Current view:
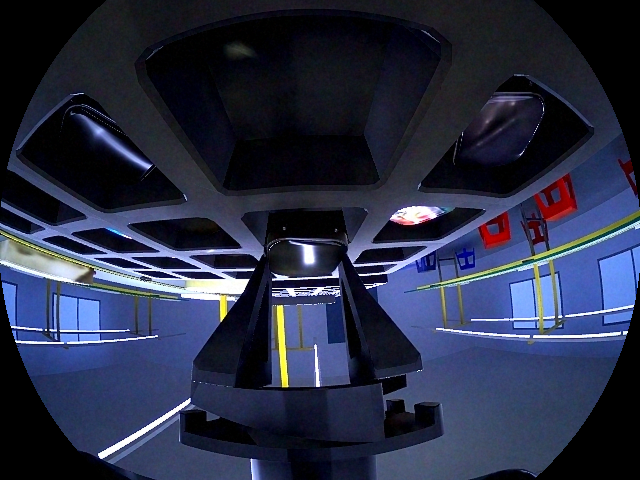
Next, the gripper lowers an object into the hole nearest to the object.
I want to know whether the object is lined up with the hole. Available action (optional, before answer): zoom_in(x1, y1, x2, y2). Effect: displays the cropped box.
zoom_in(150, 120, 430, 400)
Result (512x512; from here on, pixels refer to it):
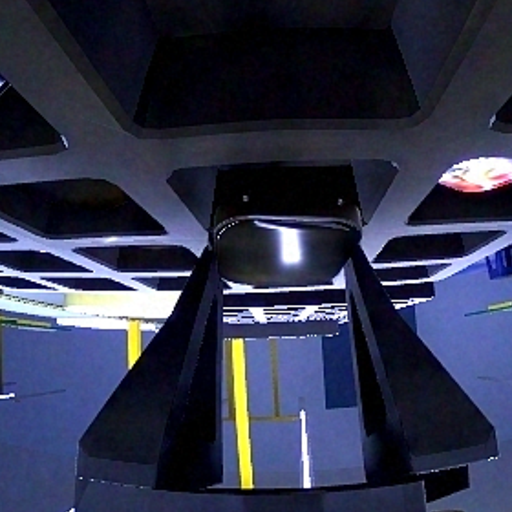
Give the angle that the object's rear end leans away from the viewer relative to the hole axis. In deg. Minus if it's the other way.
-11
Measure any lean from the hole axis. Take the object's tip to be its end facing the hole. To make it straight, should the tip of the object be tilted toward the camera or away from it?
The tip should be tilted 11° toward the camera.
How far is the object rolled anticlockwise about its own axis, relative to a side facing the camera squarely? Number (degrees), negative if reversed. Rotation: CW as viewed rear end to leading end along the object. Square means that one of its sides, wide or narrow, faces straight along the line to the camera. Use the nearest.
-8
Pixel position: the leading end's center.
(282, 225)
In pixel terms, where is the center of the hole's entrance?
(284, 205)
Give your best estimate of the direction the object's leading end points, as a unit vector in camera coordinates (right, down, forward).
[-0.06, -0.88, 0.47]
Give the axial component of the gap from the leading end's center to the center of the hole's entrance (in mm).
6.6
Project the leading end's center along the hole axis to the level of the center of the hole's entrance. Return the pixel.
(281, 205)
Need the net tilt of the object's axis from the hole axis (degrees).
11
